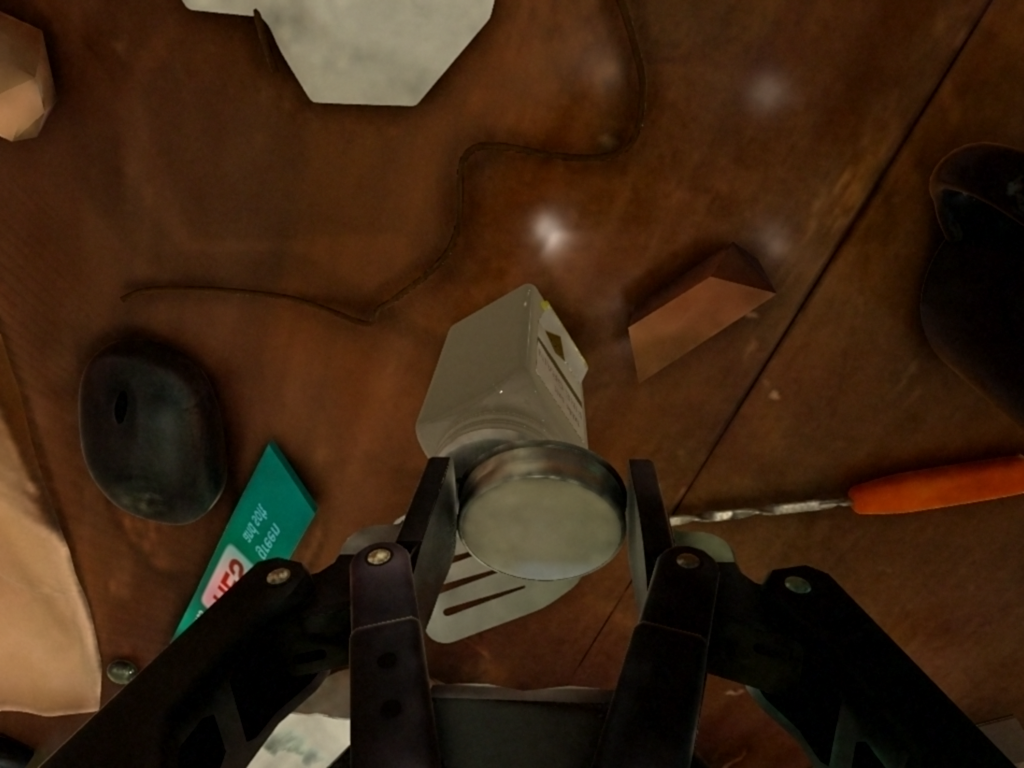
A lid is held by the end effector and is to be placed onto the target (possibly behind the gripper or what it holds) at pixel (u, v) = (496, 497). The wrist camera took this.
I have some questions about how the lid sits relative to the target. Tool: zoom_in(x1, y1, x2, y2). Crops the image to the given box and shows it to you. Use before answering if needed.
zoom_in(280, 290, 690, 700)
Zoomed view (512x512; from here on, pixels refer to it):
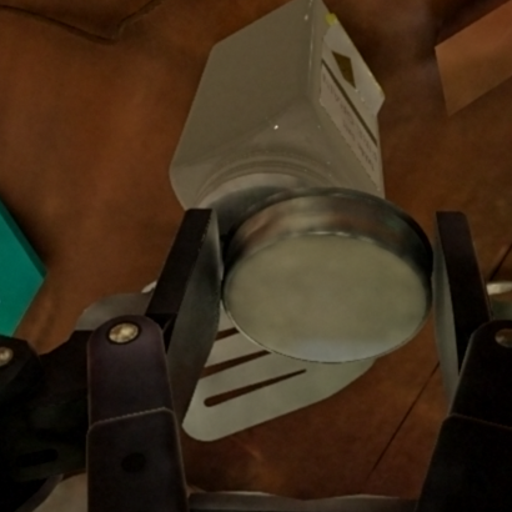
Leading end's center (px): (327, 261)
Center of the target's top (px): (269, 258)
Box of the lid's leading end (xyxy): [223, 184, 433, 326]
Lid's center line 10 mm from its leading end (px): (325, 298)
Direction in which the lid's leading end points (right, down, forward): [0.06, -0.63, 0.78]
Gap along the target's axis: 6.8 mm
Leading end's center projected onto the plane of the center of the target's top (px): (327, 241)

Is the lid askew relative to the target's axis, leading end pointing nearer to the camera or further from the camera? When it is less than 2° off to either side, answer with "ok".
Nearer

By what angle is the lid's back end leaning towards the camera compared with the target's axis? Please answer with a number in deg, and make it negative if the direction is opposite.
-10.2

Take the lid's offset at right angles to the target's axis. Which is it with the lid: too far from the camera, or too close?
Too close to the camera, 6.2 mm.

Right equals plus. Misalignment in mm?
12.5 mm

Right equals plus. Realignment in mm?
-12.5 mm
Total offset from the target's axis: 13.9 mm
